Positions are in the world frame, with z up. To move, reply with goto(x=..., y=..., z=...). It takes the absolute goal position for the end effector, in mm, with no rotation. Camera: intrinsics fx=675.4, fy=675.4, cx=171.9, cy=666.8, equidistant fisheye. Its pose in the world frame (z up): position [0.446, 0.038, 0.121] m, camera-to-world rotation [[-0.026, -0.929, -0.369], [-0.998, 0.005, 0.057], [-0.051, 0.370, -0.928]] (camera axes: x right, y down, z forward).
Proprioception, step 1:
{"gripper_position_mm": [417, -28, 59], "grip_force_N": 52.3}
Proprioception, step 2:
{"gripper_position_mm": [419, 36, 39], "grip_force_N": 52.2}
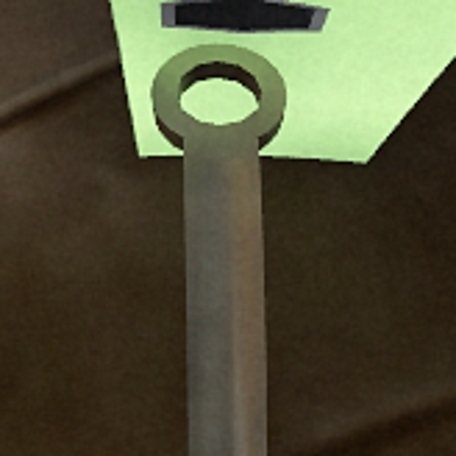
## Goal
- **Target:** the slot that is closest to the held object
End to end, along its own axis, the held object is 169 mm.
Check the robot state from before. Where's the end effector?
[419, 36, 39]

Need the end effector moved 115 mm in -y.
goto(x=419, y=-79, z=39)
